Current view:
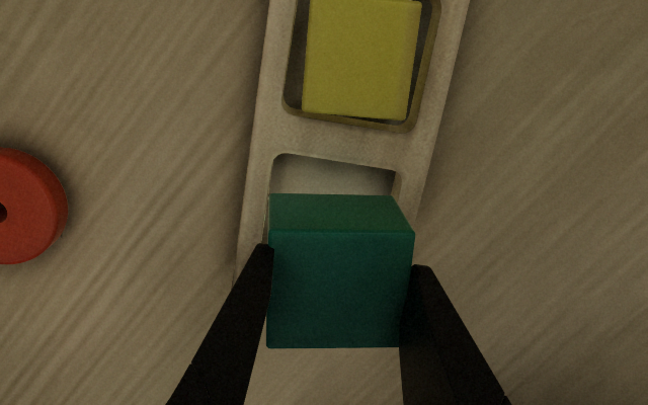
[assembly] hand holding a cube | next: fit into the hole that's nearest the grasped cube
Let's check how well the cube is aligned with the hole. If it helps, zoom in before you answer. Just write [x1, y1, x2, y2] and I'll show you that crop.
[210, 120, 460, 370]
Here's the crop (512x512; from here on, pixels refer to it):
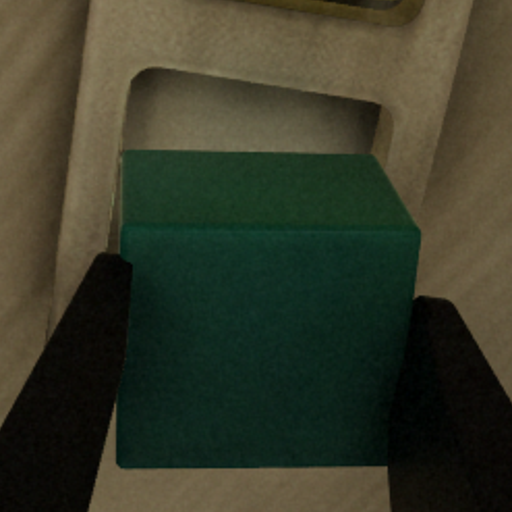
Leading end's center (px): (243, 260)
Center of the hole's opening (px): (243, 208)
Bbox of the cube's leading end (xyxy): [116, 146, 377, 363]
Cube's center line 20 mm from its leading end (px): (260, 334)
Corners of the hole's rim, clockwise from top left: (131, 61), (399, 106), (344, 341), (95, 305)
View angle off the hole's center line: 21°
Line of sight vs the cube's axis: 27°
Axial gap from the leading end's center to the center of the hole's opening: 0.019 m
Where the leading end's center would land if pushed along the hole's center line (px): (238, 208)
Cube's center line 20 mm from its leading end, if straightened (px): (249, 329)
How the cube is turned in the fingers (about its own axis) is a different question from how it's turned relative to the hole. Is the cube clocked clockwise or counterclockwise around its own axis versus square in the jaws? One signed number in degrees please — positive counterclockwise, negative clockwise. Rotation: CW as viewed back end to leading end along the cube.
8
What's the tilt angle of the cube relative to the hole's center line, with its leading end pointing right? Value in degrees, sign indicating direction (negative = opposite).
-4
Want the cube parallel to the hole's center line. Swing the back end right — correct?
No
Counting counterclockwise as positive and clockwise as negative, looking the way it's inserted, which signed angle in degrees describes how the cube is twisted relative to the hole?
7°
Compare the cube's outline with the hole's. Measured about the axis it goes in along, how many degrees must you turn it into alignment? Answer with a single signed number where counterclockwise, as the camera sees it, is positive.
-7 degrees
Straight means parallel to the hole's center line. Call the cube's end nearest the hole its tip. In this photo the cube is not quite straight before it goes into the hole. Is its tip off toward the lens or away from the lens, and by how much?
Toward the lens, 2°
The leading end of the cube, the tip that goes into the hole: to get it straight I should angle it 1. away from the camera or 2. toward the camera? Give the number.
1
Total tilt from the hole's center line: 4°
